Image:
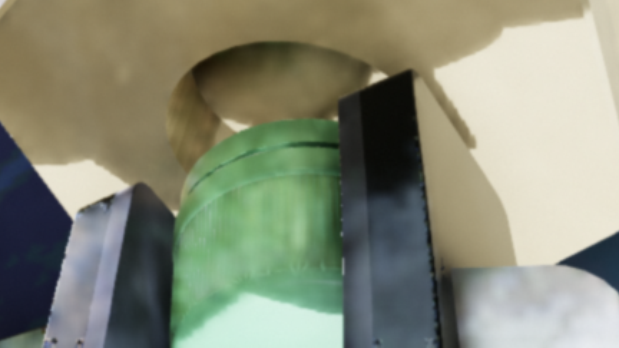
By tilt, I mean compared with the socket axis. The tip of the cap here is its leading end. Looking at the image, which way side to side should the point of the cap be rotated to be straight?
Right

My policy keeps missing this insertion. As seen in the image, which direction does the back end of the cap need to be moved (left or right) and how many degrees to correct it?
Left, 10 degrees

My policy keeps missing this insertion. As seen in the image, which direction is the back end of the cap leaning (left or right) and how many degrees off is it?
Right, 10 degrees

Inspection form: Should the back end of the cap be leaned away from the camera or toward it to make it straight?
The back end should be leaned 2° away from the camera.

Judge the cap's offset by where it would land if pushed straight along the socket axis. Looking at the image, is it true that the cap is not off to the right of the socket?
No

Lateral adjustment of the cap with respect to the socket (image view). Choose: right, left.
Left

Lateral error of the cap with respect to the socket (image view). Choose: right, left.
Right
